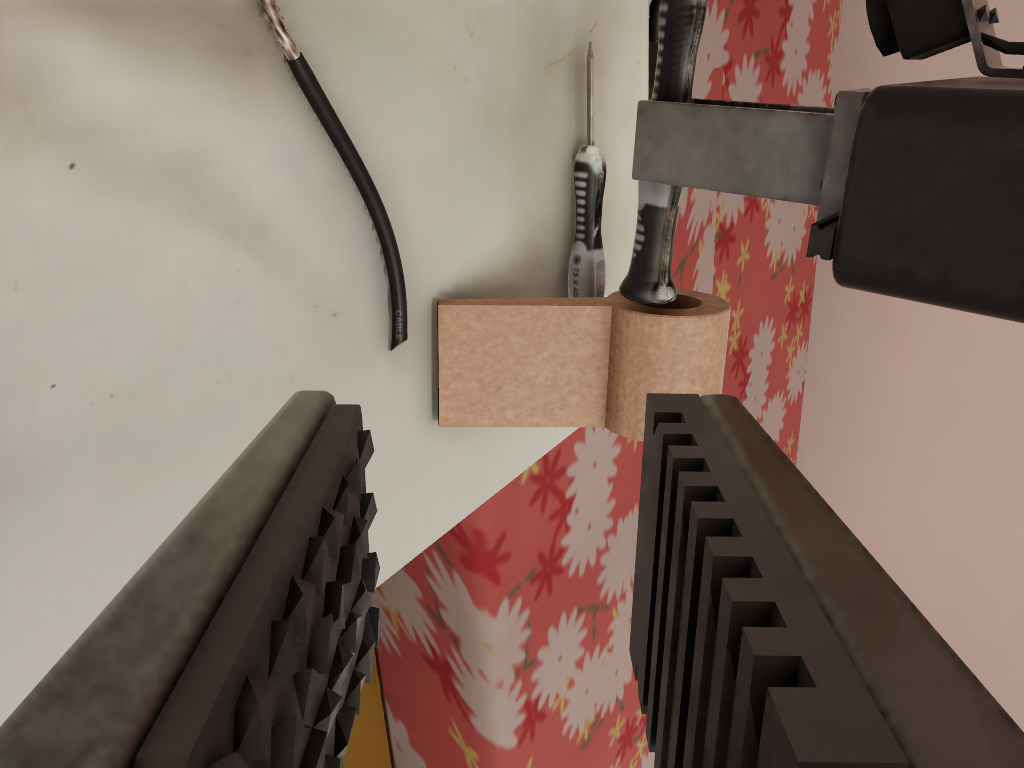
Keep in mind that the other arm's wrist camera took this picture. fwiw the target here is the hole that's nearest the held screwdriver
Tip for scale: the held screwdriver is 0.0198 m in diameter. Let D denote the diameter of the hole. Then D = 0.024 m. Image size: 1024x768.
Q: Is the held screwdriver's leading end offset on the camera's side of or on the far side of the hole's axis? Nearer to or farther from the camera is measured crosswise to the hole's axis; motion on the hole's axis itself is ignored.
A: camera's side

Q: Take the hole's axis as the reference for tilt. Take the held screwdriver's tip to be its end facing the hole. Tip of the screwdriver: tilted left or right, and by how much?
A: Left by 2.5°

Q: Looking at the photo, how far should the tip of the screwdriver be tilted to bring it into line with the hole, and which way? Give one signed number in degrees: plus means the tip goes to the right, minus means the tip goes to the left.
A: 2.5°

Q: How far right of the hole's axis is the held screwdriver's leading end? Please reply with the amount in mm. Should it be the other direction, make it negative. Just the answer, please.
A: -7.2

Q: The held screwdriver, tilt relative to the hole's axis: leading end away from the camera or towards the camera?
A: away
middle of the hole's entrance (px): (667, 300)
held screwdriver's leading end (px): (647, 298)
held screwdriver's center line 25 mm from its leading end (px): (655, 225)
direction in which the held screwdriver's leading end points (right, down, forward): [-0.06, 0.92, 0.38]
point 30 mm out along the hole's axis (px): (674, 215)
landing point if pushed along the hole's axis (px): (646, 308)
